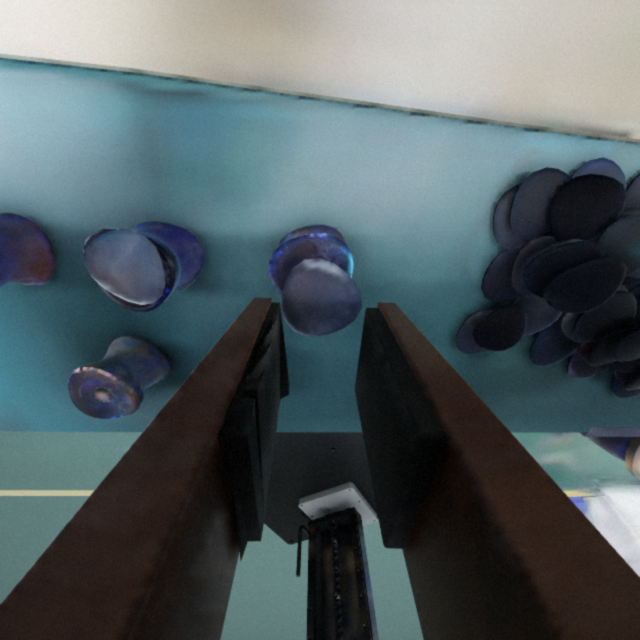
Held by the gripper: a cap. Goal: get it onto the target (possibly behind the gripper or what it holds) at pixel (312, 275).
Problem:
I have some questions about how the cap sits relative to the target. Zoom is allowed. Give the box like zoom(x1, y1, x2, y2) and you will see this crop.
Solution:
zoom(210, 200, 400, 390)
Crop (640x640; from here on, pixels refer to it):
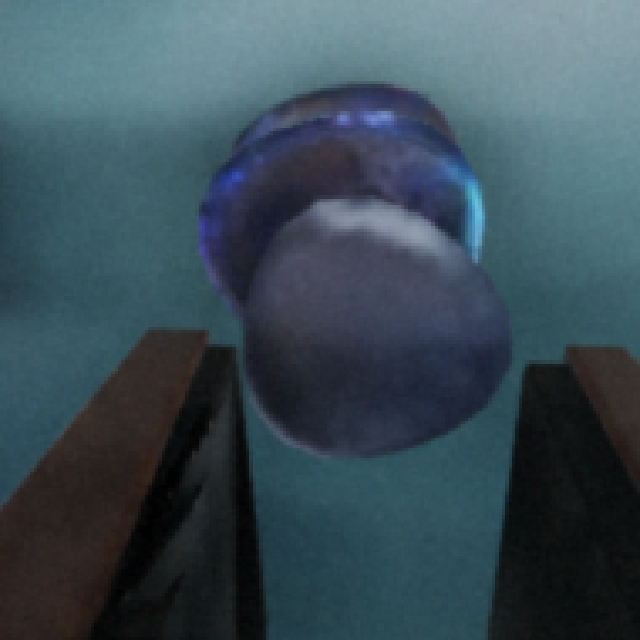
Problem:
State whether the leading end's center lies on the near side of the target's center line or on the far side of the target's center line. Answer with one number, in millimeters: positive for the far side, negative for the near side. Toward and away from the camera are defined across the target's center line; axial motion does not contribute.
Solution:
3.7
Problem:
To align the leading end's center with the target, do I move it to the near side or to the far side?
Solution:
Near side
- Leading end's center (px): [370, 335]
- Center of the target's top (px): [344, 255]
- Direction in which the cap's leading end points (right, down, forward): [-0.02, -0.37, 0.93]
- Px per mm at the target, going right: 12.3
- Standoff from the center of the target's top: 8.2 mm
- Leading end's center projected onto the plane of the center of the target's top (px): [369, 299]
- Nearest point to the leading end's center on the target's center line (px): [343, 287]
